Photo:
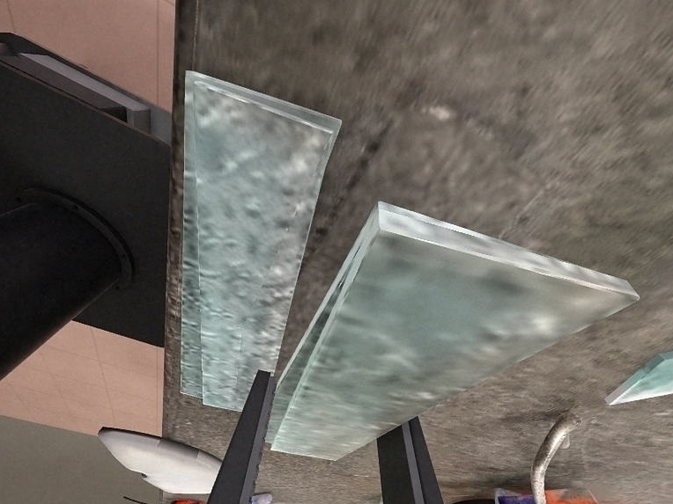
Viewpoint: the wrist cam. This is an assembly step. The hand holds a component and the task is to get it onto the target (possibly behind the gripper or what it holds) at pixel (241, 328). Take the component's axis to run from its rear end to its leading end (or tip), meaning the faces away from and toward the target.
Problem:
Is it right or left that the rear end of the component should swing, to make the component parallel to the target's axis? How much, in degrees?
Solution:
left, 1°
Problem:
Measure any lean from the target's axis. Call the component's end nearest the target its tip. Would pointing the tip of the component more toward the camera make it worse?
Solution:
Yes
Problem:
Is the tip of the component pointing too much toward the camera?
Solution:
Yes
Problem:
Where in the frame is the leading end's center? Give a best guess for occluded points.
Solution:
[324, 399]
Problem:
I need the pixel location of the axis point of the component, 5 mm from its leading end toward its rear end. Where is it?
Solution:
[323, 412]
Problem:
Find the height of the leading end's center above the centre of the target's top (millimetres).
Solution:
28.3 mm
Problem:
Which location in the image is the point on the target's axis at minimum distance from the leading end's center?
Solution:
[219, 380]
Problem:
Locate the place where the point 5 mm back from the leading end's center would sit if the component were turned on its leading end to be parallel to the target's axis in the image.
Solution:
[323, 411]
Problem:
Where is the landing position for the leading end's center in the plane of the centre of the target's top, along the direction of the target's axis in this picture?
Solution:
[328, 346]
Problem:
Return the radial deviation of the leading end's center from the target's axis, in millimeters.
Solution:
39.8 mm
